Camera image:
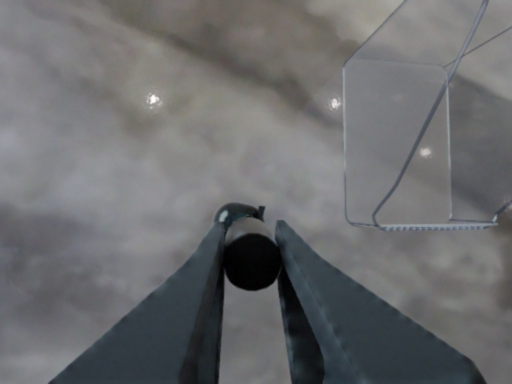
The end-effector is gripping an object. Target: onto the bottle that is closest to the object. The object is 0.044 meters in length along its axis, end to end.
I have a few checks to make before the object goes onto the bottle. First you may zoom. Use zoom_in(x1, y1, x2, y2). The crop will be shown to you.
zoom_in(180, 180, 280, 280)
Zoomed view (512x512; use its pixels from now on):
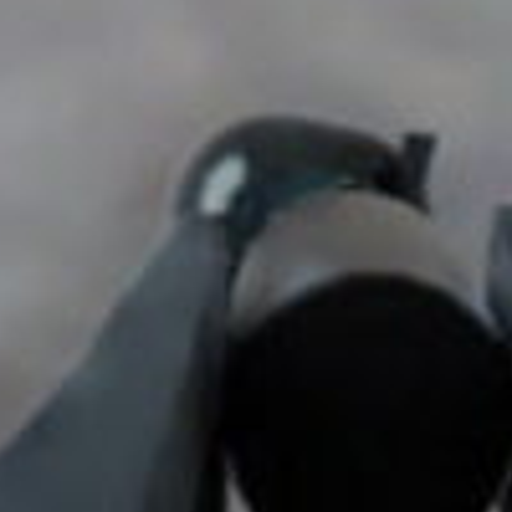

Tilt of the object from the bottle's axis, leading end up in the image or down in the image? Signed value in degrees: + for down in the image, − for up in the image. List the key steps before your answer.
Leading end at [351, 306]
30 mm back along its center line: [364, 376]
If it were straight, that would be at [407, 353]
The difference has a component of 22.4 px down in the image
At about 14.64 px/mm, that's 22.4 / 14.64 = 1.5 mm
Its tail end leans asin(1.5 / 30) = 3° that way, so its leading end points up in the image
Answer: -3

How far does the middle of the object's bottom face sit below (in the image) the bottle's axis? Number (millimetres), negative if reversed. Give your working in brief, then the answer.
Leading end at [351, 306], bottle at [361, 268]
Gap along the axis ≈ 3.5 mm
Pushed straight on, it lands at [346, 302]
Its miss has a component of 33.5 px down in the image
Scale that way ≈ 11.18 px/mm
Offset = 33.5 / 11.18 = 3.0 mm
Answer: 3.0

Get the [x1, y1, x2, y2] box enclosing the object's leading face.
[234, 189, 467, 423]

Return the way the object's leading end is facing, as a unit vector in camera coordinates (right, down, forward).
[-0.05, -0.01, 1.00]

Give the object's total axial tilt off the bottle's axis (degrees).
6°
